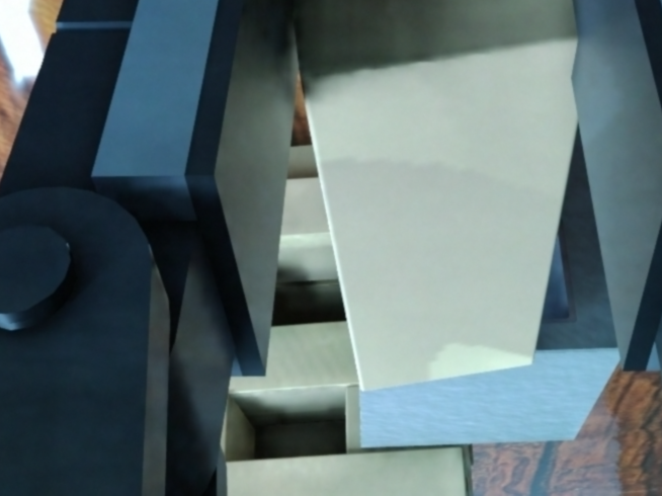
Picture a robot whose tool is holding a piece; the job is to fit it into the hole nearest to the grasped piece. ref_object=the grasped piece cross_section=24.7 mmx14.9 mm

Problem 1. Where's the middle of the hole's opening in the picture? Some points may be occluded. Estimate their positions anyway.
(479, 270)
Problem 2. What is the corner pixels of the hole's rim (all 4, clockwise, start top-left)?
(394, 225), (556, 221), (569, 318), (398, 323)
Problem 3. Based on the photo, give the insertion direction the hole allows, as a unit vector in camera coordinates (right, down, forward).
[-0.02, 0.55, 0.83]
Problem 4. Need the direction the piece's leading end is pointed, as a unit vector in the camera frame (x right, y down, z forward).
[0.04, 0.57, 0.82]
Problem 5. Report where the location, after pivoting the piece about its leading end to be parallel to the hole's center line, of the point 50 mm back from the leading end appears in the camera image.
(466, 150)
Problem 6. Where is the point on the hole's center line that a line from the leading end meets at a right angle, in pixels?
(486, 240)
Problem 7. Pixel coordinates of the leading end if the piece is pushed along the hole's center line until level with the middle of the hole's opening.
(434, 356)
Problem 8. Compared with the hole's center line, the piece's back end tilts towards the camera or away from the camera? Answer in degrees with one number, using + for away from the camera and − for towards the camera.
0
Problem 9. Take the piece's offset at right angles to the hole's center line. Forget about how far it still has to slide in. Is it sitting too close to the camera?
Yes
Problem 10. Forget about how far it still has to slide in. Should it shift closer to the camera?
No
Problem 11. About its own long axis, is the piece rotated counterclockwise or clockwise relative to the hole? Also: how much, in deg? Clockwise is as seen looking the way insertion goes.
Counterclockwise, 6°
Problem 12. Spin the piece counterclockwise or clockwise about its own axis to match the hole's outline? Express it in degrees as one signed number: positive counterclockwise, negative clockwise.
-6
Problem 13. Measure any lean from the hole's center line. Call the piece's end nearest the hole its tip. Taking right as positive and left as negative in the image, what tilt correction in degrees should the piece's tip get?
-4°
